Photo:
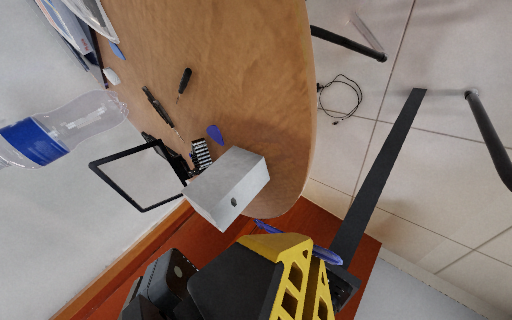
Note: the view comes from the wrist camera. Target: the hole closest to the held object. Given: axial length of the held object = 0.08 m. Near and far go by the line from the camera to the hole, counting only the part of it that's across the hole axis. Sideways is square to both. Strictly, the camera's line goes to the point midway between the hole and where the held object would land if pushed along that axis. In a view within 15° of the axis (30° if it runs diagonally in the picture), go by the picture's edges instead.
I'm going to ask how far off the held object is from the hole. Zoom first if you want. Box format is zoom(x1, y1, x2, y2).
zoom(210, 180, 320, 290)
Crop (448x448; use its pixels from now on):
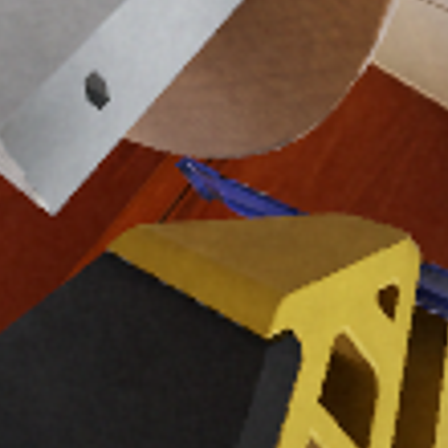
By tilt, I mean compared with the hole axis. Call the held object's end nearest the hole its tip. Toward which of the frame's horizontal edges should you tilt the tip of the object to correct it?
Toward the top edge
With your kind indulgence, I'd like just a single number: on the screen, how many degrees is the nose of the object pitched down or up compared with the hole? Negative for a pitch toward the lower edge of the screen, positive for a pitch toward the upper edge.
-5°
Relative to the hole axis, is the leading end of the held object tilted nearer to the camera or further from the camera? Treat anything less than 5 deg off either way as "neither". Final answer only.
Further
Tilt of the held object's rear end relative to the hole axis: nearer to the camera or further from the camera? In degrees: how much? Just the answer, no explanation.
Nearer, 27 deg
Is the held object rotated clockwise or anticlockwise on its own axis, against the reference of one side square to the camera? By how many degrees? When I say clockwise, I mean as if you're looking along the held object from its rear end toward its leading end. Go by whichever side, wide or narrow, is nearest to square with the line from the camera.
Unclear from this view: probably between 38 deg clockwise and 4 deg clockwise. I'd look again from closer, or from another side.
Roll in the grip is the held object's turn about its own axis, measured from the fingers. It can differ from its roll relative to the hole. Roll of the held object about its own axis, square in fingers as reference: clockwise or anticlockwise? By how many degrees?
Can't tell exactly from this view: probably between 15 deg clockwise and 20 deg anticlockwise. A closer look or another angle would help.
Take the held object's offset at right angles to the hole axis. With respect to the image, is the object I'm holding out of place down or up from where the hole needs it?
down
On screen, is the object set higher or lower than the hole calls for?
lower
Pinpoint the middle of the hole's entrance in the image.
(96, 90)
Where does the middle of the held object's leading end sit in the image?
(194, 177)
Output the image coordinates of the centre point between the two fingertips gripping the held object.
(393, 253)
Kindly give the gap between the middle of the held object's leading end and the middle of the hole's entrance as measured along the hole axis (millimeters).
33.9 mm
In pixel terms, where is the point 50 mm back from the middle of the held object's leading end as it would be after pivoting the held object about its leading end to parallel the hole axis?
(409, 319)
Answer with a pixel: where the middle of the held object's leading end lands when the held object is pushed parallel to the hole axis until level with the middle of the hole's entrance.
(87, 107)
